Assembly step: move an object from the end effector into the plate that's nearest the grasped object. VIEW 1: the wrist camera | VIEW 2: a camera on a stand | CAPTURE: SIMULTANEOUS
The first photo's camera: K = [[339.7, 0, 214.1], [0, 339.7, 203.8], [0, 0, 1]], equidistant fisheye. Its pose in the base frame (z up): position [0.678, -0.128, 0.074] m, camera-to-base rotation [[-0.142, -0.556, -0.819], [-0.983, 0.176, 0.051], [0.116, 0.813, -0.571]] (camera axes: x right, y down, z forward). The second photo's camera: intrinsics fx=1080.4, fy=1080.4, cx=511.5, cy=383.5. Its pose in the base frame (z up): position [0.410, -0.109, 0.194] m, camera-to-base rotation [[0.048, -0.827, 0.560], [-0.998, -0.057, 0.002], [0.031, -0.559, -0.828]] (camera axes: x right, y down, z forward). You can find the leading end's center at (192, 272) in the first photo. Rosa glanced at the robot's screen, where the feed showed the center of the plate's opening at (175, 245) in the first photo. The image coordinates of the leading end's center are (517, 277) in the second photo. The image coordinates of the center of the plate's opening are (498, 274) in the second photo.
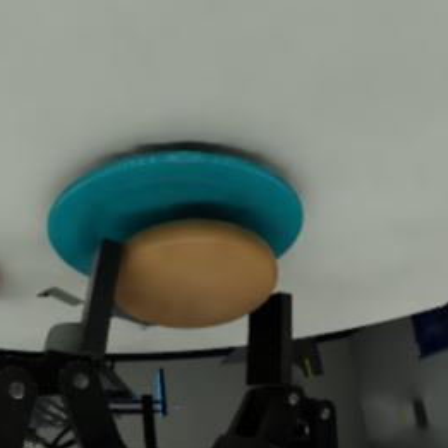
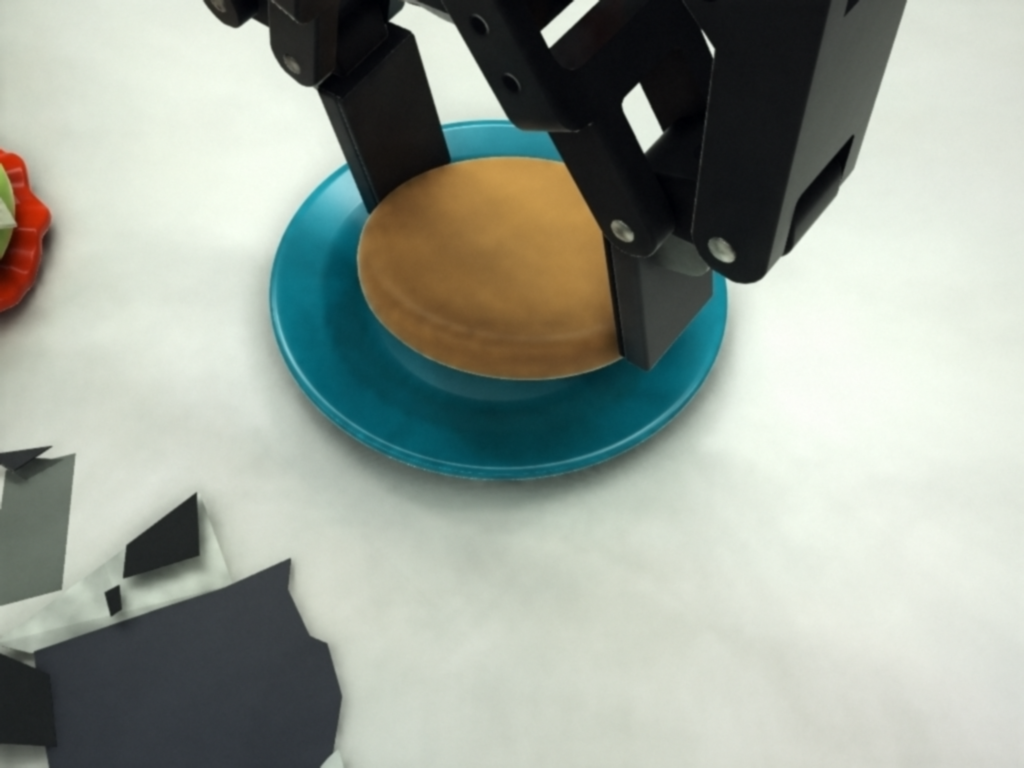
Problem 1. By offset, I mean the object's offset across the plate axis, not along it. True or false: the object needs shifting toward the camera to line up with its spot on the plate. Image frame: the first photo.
True
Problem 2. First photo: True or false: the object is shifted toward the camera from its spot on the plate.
False
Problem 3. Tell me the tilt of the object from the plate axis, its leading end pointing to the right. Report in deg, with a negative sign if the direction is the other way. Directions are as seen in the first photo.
2
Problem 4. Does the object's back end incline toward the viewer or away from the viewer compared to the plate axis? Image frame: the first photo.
toward
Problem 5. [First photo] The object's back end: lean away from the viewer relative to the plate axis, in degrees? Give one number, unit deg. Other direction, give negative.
-11
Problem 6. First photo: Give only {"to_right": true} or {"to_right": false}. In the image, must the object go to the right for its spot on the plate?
{"to_right": false}
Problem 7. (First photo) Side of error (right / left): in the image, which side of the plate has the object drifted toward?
Right
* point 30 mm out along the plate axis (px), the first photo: (181, 319)
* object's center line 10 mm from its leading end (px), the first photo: (194, 294)
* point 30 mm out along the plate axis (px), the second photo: (501, 177)
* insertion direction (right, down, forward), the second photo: [-0.03, 0.56, 0.83]
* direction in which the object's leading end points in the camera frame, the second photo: [-0.05, 0.71, 0.70]
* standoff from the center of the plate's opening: 9.1 mm
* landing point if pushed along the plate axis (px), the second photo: (516, 304)
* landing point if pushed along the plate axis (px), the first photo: (190, 252)
